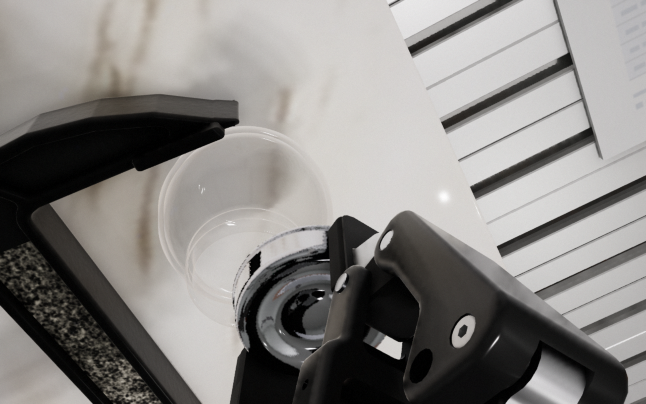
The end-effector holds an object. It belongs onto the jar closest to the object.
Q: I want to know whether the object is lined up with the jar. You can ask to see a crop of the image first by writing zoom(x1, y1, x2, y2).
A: zoom(120, 10, 500, 390)
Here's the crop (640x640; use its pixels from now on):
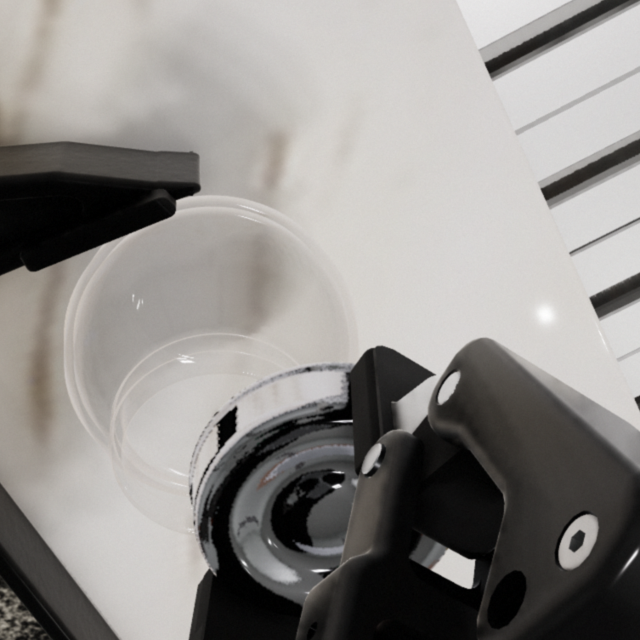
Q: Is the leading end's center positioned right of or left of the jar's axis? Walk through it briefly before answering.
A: Leading end at (322, 474), jar at (219, 457)
Gap along the axis ≈ 26.0 mm
Pushed straight on, it lands at (309, 402)
Its miss has a component of 95.7 px right
Scale that way ≈ 4.53 px/mm
Offset = 95.7 / 4.53 = 21.1 mm
=> right
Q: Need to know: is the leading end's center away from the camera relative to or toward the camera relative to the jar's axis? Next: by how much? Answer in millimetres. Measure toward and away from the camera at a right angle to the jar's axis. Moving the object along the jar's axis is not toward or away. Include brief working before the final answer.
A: Leading end at (322, 474), jar at (219, 457)
Gap along the axis ≈ 26.0 mm
Pushed straight on, it lands at (309, 402)
Its miss has a component of 43.8 px toward the camera
Scale that way ≈ 3.7 px/mm
Offset = 43.8 / 3.7 = 11.8 mm
=> 11.8 mm toward
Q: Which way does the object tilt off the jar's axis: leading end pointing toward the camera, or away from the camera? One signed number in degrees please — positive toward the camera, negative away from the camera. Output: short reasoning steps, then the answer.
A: If it were straight, the object would be seen about 38° from end-on
It's seen about 38° from end-on
Its back end leans 38 - 38 = 0°
=> 0
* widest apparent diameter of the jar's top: 214 px
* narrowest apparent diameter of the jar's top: 171 px
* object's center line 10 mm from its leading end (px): (329, 506)
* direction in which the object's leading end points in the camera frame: [-0.14, -0.48, 0.87]
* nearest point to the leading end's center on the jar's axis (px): (222, 534)
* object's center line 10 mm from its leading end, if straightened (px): (328, 507)
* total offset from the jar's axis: 24.2 mm
